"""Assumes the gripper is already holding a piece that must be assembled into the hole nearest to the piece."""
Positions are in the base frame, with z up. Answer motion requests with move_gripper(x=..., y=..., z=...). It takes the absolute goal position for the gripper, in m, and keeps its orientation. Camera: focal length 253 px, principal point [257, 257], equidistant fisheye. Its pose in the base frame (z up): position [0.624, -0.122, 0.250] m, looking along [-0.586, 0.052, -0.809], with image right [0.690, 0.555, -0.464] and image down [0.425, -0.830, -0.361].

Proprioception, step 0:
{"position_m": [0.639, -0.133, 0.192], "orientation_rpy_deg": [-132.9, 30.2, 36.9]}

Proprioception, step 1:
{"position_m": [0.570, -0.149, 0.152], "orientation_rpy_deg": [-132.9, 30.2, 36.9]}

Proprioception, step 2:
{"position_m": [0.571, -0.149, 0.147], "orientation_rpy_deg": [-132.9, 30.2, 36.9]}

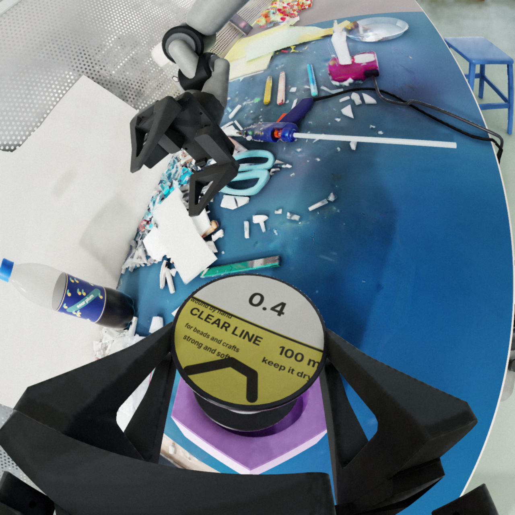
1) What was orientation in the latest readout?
[-132.9, 30.2, 36.9]

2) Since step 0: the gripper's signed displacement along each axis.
[-0.068, -0.016, -0.045]

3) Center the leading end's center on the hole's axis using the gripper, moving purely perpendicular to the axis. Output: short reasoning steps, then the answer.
Now at [0.571, -0.149, 0.147]
Move by [0.004, 0.003, -0.003]
x: 0.571 + 0.004 = 0.575
y: -0.149 + 0.003 = -0.146
z: 0.147 - 0.003 = 0.144
Answer: move_gripper(x=0.575, y=-0.146, z=0.144)
